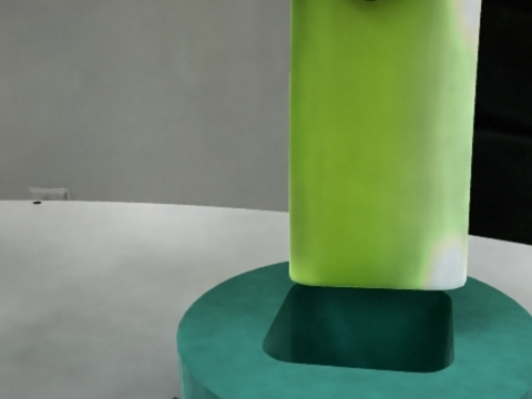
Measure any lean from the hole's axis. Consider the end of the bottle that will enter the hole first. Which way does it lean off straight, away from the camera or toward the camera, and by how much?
Toward the camera, 12°
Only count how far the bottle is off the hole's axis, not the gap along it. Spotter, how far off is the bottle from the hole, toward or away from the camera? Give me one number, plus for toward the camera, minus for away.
-11.9 mm
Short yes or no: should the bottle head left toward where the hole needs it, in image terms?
Yes
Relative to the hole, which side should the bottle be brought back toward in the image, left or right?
Left
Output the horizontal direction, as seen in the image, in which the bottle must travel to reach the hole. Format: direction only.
left
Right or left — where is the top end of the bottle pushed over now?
It is pushed over to the left.
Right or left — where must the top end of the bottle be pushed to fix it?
It must be pushed to the right.
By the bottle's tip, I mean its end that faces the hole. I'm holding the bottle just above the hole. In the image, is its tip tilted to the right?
Yes
